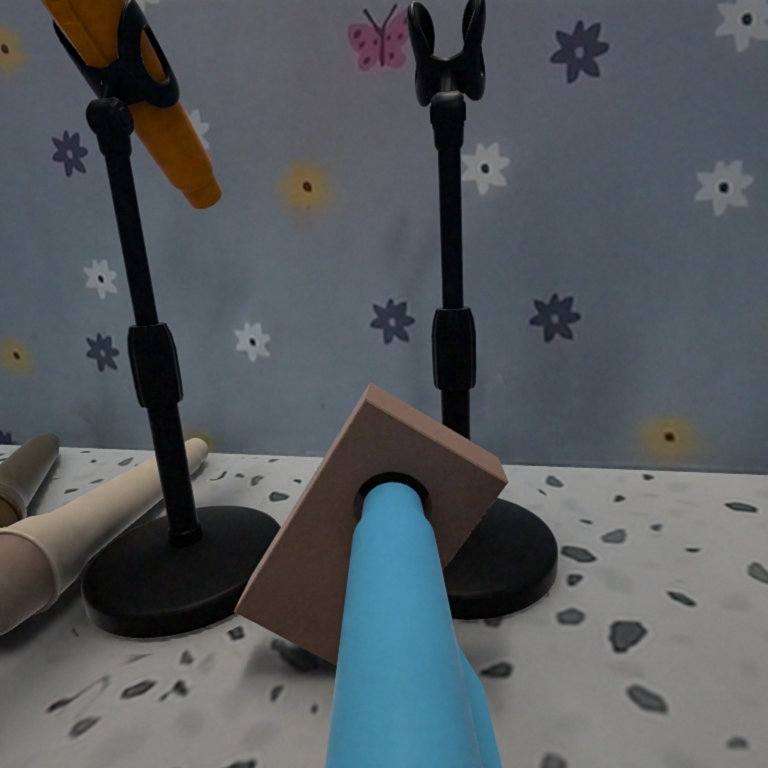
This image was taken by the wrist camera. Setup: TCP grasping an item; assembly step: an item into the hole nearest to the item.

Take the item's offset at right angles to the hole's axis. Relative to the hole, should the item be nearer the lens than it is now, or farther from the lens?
Farther
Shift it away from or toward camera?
Away
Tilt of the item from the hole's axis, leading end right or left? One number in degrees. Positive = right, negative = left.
-4
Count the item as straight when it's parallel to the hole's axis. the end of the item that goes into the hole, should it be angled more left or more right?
right
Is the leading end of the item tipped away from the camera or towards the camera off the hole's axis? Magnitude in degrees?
5 degrees towards
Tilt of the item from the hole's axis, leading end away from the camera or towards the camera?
towards
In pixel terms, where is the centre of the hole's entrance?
[392, 508]
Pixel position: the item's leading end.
[392, 505]
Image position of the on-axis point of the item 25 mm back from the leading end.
[394, 546]
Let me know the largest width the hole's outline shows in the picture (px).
79
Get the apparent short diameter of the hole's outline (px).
71
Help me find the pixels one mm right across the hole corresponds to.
2.5
